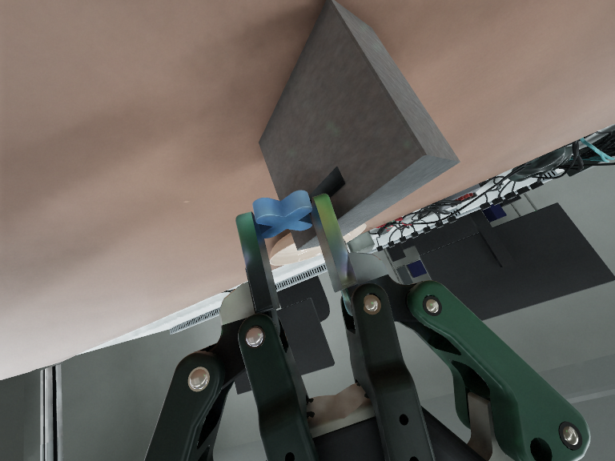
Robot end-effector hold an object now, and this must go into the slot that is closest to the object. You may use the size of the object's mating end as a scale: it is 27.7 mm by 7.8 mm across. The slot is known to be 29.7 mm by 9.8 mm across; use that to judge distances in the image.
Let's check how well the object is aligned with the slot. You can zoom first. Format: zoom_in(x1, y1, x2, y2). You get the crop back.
zoom_in(230, 140, 380, 290)
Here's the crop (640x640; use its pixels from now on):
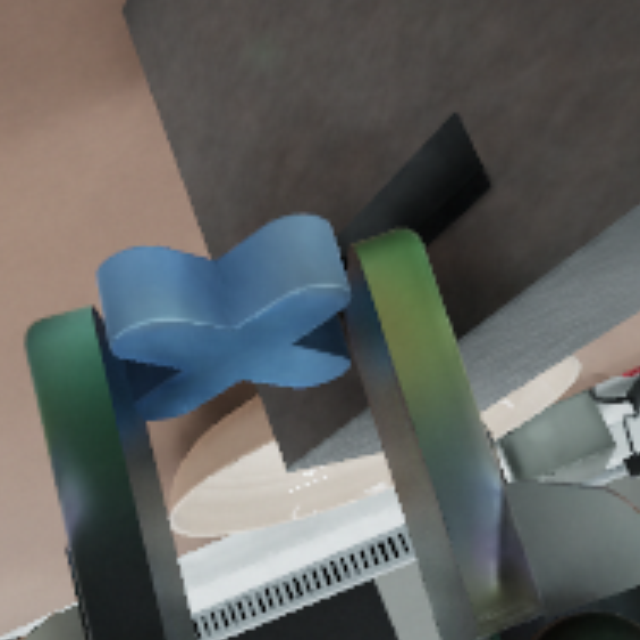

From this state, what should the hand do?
Swing the object's back end 12.0° down in the image and 9.0° away from the camera, pivoting on its leading end. Shift the object 13 mm up in the image and 1 mm toward the camera. Then slide it straight in.
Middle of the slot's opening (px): (394, 226)
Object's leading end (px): (331, 345)
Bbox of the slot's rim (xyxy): [317, 109, 492, 323]
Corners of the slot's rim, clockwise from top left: (456, 109), (492, 186), (343, 323), (317, 257)
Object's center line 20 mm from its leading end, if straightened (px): (176, 363)
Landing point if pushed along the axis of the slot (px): (393, 338)
